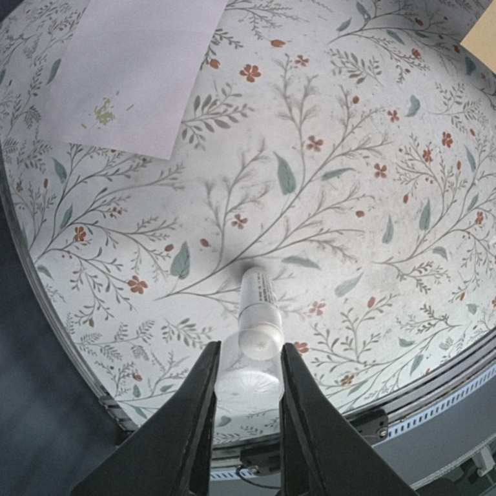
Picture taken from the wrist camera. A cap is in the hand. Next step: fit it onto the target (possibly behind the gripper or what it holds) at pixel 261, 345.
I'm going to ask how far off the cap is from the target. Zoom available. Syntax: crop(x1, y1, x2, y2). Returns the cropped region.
crop(190, 270, 330, 410)
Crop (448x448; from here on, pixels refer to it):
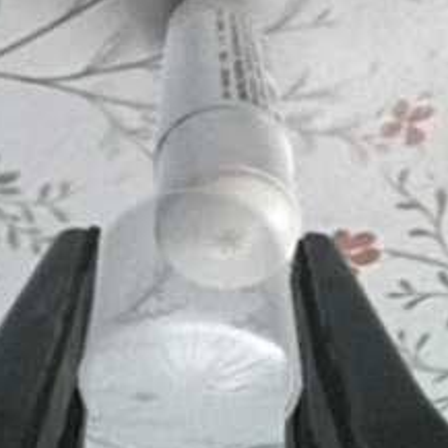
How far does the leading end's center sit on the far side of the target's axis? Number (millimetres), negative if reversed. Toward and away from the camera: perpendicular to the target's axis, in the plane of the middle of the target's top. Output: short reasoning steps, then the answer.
Leading end at (191, 266), target at (228, 242)
Gap along the axis ≈ 12.6 mm
Pushed straight on, it lands at (191, 217)
Its miss has a component of 26.2 px towards the camera
Scale that way ≈ 5.27 px/mm
Offset = 26.2 / 5.27 = 5.0 mm
=> -5.0
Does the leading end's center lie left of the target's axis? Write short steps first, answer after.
Leading end at (191, 266), target at (228, 242)
Gap along the axis ≈ 12.6 mm
Pushed straight on, it lands at (191, 217)
Its miss has a component of 35.9 px left
Scale that way ≈ 6.55 px/mm
Offset = 35.9 / 6.55 = 5.5 mm
=> Yes
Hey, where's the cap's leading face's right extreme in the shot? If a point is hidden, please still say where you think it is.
(285, 262)
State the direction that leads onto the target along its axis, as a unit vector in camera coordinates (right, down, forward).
[0.01, -0.23, 0.97]
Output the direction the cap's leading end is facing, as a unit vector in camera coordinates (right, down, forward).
[0.01, -0.21, 0.98]
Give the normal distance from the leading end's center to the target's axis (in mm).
7.4
